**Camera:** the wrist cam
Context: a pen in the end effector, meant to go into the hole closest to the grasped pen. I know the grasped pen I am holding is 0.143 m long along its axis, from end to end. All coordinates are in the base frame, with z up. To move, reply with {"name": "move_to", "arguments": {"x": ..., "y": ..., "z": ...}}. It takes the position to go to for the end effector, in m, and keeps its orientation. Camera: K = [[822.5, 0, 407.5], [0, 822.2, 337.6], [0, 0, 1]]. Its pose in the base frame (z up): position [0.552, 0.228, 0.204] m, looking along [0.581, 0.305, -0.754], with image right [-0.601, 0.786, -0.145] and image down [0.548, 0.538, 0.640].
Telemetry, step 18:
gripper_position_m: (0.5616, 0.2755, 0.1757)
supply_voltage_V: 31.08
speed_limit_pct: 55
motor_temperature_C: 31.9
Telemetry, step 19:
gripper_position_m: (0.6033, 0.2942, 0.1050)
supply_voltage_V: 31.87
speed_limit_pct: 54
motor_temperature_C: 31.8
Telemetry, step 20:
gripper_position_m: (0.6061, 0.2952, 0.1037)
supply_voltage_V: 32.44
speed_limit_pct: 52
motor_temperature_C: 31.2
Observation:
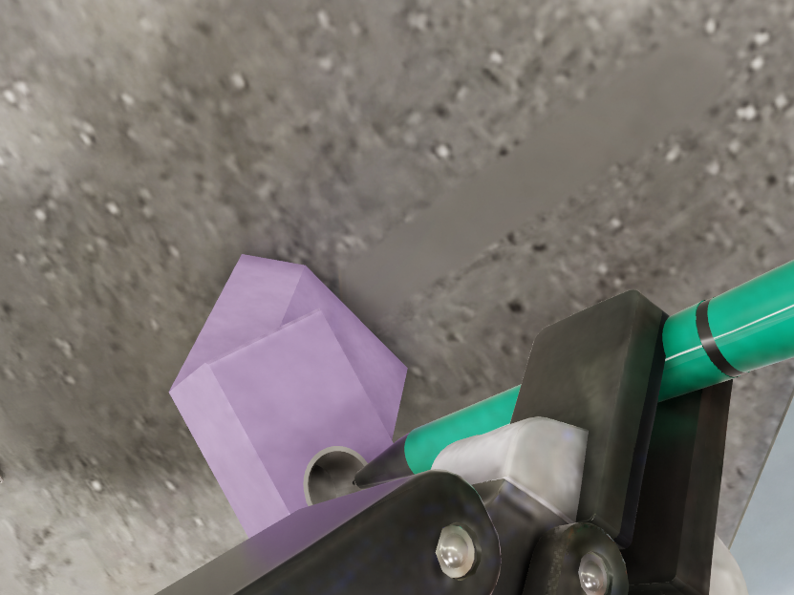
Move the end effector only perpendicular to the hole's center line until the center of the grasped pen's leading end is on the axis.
{"name": "move_to", "arguments": {"x": 0.6067, "y": 0.2930, "z": 0.1053}}

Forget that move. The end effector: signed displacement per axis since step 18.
(0.0445, 0.0197, -0.0720)

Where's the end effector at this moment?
(0.6061, 0.2952, 0.1037)
